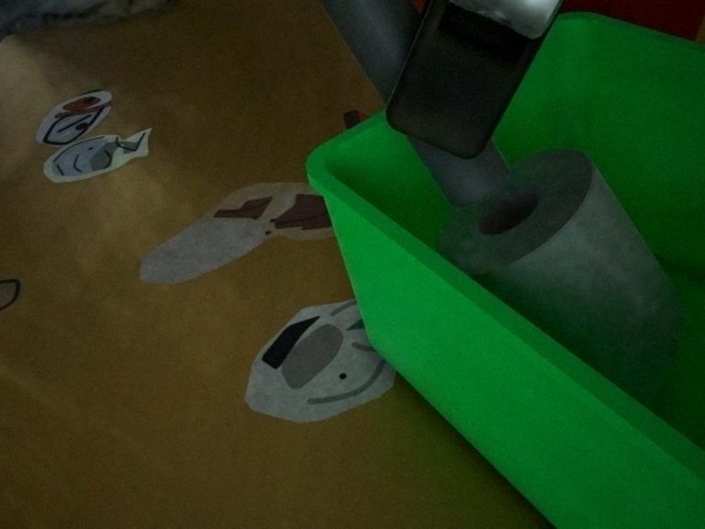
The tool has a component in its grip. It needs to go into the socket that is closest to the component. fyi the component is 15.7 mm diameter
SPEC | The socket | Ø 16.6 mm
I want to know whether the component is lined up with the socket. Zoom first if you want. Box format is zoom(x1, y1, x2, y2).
zoom(250, 0, 640, 390)
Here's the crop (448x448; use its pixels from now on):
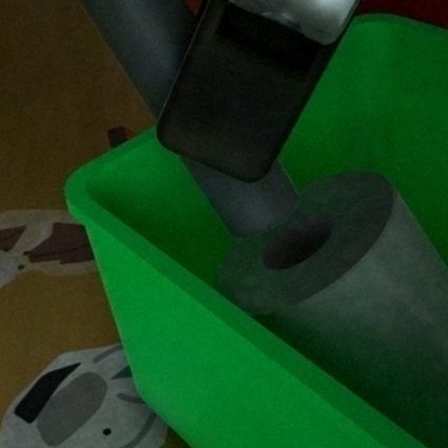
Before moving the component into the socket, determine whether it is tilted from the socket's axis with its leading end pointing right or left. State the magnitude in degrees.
left, 5°
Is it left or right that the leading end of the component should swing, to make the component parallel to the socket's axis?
right
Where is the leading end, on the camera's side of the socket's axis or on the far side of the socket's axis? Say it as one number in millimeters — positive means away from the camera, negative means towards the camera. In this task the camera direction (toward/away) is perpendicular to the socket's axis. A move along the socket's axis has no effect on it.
0
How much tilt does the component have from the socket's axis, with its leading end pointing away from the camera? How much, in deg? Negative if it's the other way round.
-5
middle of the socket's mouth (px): (297, 240)
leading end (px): (266, 218)
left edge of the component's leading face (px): (232, 239)
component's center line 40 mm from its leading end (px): (158, 44)
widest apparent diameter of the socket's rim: 85 px
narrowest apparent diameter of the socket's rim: 39 px
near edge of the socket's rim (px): (310, 257)
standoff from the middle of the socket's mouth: 8 mm
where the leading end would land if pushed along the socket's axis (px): (288, 247)
